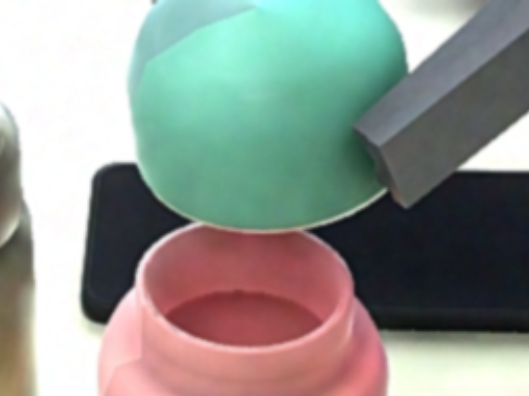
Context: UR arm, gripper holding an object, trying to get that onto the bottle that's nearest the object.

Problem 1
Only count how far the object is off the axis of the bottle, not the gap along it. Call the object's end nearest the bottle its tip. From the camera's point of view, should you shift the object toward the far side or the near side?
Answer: The near side
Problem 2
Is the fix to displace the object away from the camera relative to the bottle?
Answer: No
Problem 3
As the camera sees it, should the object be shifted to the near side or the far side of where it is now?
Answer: the near side
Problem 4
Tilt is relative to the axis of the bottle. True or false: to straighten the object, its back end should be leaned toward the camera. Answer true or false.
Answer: false
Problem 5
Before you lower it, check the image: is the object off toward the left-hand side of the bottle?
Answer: No
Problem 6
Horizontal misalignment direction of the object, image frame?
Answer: right
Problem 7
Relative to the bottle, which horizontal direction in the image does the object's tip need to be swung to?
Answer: Left
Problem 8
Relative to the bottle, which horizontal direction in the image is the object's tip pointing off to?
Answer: Right
